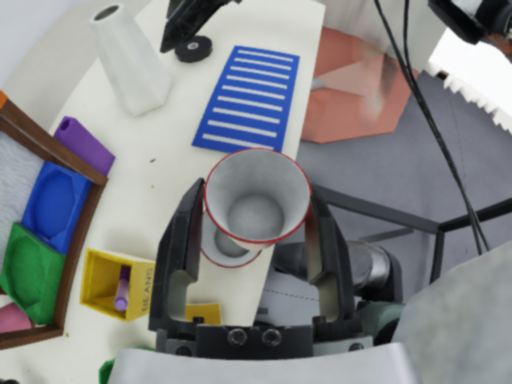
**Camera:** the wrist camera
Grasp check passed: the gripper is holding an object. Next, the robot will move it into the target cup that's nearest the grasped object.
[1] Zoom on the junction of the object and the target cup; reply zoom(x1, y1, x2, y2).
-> zoom(160, 120, 360, 320)
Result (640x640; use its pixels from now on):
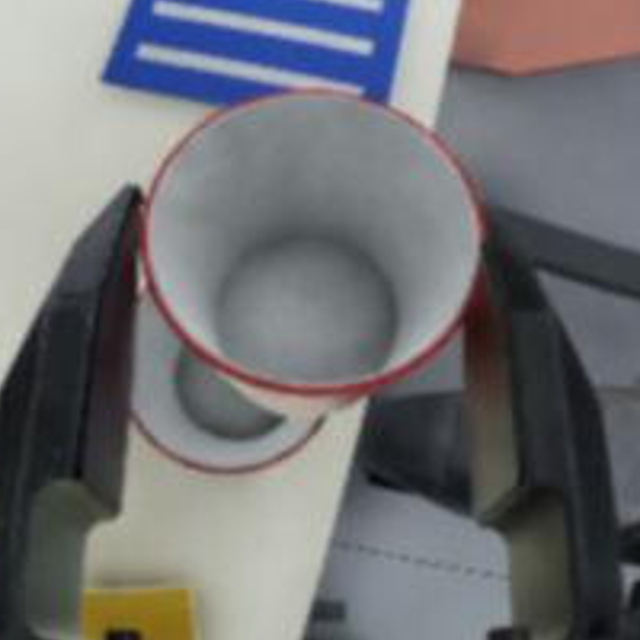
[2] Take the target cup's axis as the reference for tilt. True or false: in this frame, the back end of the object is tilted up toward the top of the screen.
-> True
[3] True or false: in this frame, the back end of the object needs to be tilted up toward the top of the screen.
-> False
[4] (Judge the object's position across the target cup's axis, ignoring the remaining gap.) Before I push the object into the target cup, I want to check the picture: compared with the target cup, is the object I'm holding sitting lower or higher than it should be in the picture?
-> higher
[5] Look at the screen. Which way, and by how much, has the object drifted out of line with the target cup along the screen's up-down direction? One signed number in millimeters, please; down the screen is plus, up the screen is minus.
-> -2 mm
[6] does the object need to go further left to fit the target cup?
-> yes
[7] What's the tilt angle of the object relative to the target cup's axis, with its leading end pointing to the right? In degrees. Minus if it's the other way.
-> 0
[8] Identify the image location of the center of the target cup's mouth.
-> [227, 360]
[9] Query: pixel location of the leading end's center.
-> [304, 338]
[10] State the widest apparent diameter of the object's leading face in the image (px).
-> 166 px
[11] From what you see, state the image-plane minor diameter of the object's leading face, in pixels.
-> 155 px
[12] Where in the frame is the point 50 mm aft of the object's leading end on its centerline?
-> [314, 225]
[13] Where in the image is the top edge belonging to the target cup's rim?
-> [230, 257]
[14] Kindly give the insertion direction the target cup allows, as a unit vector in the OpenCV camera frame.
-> [-0.03, 0.30, 0.95]
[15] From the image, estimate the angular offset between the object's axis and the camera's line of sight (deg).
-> 20 degrees
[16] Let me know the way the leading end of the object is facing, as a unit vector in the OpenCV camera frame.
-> [-0.03, 0.48, 0.88]
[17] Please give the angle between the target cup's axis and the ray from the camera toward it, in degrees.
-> 9 degrees
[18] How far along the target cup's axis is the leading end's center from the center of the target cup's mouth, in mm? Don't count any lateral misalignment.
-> Hard to tell when looking along the axis: probably 5 to 24 mm. A look from the side would settle it.
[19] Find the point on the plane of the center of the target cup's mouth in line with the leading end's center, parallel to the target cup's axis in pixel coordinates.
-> [302, 351]
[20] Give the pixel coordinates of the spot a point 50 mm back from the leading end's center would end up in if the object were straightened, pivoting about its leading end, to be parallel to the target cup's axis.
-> [312, 283]
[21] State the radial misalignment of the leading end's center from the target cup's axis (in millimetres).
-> 18 mm
